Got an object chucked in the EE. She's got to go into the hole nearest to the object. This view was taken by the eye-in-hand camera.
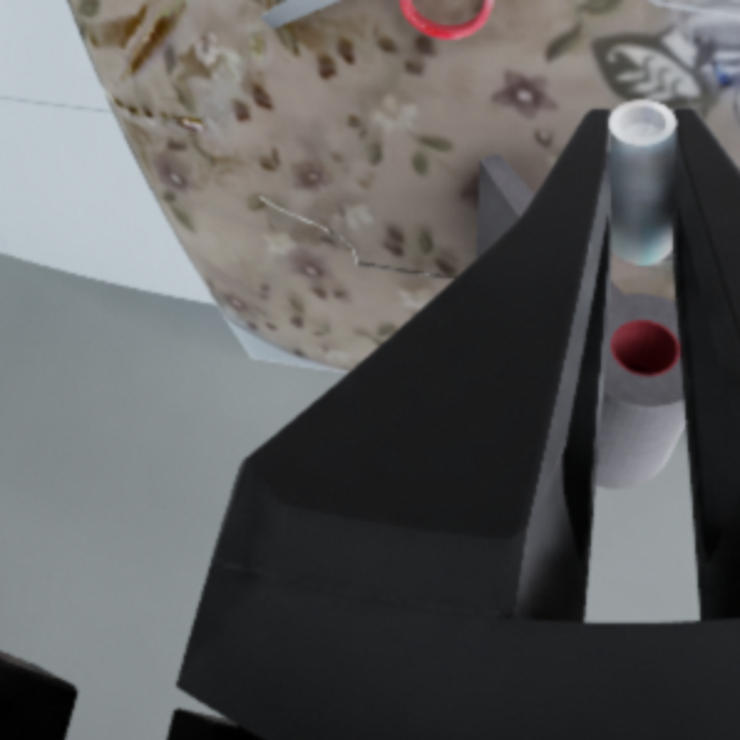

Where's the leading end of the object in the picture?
(641, 244)

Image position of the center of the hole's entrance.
(645, 347)

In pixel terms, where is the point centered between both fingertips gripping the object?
(641, 139)

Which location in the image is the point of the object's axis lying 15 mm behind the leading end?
(641, 185)

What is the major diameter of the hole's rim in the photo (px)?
64

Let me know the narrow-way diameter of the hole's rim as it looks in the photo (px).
51

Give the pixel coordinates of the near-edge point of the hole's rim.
(637, 372)

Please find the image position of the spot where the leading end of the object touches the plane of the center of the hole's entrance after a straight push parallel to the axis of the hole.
(619, 323)

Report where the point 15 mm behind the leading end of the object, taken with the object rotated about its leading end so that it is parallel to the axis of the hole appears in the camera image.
(657, 181)

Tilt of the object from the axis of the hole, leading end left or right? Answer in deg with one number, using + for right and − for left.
8.1

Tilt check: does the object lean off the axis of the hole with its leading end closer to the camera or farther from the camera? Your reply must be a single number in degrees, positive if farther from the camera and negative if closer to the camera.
5.4

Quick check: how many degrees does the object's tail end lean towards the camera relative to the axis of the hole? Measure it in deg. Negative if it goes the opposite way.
5.4

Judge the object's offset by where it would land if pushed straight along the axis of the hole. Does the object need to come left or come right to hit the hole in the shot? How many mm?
Right, 5.8 mm

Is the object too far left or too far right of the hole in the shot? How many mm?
Left, 5.8 mm

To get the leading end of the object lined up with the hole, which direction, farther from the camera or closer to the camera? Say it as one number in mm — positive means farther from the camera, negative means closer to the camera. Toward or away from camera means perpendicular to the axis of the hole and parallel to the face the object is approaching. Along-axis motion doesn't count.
-3.8

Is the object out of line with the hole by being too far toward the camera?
No
